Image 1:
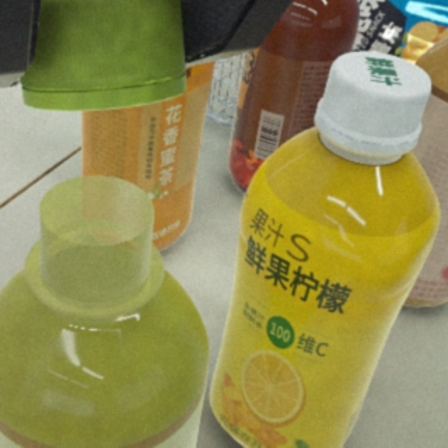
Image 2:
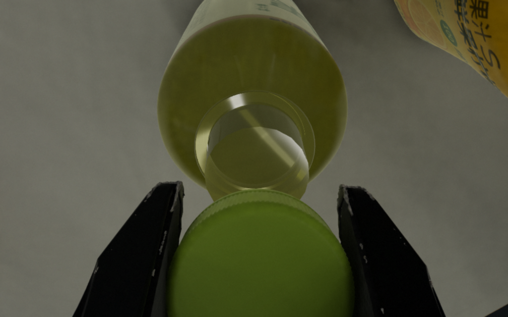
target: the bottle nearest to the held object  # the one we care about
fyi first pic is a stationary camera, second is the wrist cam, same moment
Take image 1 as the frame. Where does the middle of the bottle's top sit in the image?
(97, 208)
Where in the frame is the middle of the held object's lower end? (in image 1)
(105, 96)
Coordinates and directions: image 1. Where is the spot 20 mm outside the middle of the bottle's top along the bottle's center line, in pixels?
(99, 126)
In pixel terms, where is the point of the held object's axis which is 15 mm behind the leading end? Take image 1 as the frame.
(97, 11)
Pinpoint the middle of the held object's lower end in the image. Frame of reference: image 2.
(258, 267)
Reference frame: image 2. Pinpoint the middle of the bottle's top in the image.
(257, 176)
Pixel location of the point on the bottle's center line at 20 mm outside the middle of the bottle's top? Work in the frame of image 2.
(259, 220)
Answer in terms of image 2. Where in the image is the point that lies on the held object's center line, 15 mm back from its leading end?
(260, 291)
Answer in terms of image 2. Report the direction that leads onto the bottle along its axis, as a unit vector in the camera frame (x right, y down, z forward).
[-0.02, -0.41, 0.91]
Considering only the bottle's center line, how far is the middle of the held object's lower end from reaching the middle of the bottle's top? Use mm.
29.1 mm
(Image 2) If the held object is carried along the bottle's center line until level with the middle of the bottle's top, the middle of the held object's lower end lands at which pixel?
(255, 193)
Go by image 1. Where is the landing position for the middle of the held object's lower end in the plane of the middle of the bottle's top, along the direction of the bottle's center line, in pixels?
(101, 221)
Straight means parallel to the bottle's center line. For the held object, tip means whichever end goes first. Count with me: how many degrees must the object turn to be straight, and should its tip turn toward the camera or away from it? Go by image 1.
20.5 degrees, away from the camera.
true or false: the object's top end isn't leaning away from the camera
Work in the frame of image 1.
false
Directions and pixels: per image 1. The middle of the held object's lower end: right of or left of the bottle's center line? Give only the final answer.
Right
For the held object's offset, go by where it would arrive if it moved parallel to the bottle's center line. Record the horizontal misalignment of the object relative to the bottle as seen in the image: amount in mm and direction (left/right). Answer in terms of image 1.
1.0 mm right
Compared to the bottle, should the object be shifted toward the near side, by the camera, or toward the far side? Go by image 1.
Toward the far side, 4.5 mm.
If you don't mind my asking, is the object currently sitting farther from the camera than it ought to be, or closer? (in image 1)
closer
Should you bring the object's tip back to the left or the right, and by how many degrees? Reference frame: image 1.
The left, 7.3°
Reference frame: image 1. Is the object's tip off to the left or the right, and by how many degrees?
The right, 7.3°
